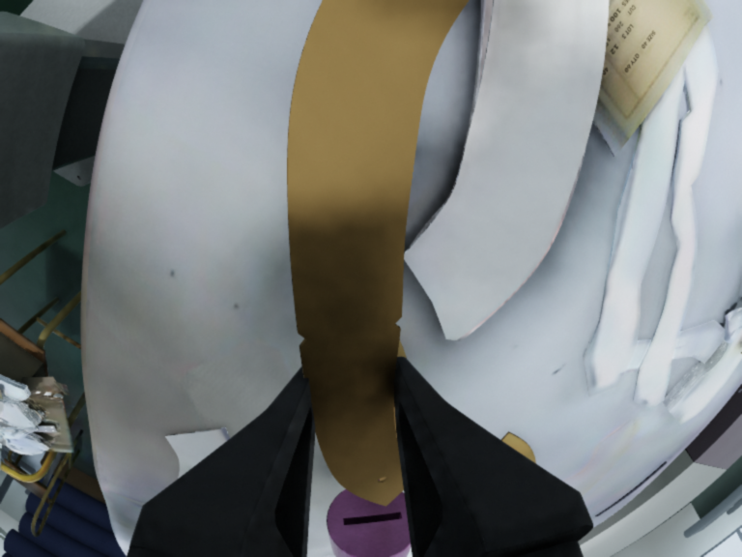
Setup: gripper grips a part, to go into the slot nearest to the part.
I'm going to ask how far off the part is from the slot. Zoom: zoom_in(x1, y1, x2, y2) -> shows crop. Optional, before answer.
zoom_in(290, 387, 460, 557)
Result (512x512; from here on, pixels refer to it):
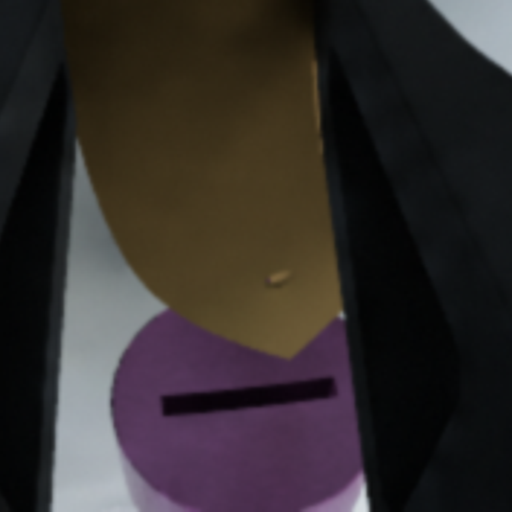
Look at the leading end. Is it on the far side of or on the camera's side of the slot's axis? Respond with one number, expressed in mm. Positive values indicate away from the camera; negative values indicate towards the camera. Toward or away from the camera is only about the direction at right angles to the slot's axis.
-0.7
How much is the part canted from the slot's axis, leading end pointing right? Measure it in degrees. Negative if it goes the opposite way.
0.9
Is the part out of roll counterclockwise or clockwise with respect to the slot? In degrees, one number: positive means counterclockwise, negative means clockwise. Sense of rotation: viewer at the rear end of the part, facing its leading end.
11.2
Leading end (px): (288, 357)
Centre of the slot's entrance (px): (249, 397)
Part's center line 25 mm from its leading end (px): (295, 289)
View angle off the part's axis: 26.2 degrees
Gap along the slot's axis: 22.2 mm
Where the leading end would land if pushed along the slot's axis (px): (281, 403)
